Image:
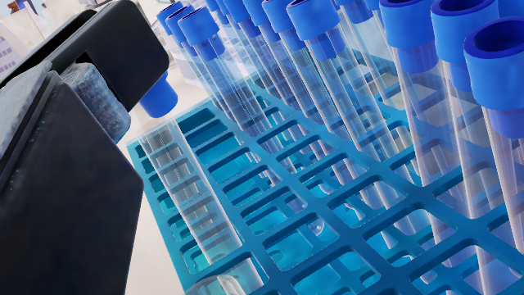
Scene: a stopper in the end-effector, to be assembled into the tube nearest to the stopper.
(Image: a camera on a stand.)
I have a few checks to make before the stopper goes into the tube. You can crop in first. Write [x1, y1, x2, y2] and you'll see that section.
[110, 50, 220, 160]
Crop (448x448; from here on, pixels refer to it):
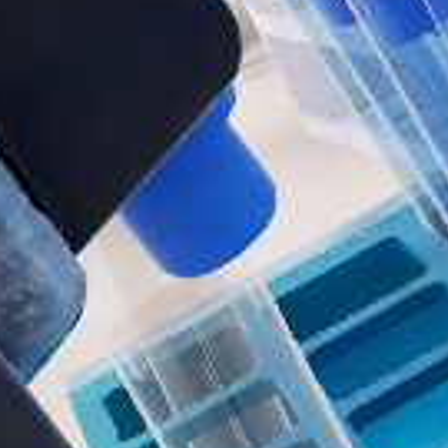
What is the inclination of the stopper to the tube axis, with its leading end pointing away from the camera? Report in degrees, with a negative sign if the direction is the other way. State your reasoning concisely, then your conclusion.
If it were straight, the stopper would be seen about 74° from end-on
It's seen about 67° from end-on
Its tail end leans 74 - 67 = 7° closer to the camera, so its leading end points farther from the camera
So: 7
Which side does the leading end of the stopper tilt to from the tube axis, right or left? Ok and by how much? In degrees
9° right
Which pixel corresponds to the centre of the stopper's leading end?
(224, 235)
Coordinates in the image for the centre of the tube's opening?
(177, 304)
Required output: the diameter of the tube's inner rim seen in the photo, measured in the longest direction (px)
144
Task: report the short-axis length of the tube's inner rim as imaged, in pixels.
42
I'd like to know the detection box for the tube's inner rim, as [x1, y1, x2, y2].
[113, 265, 242, 344]
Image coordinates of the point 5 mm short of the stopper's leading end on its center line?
(182, 181)
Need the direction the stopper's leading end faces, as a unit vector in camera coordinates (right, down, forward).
[0.50, 0.70, 0.51]
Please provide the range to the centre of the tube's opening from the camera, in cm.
17.8 cm
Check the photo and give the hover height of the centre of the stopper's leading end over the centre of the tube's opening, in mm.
2.3
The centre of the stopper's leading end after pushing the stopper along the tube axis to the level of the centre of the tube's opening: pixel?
(240, 263)
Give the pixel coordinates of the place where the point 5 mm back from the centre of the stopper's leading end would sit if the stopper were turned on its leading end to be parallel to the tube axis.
(190, 172)
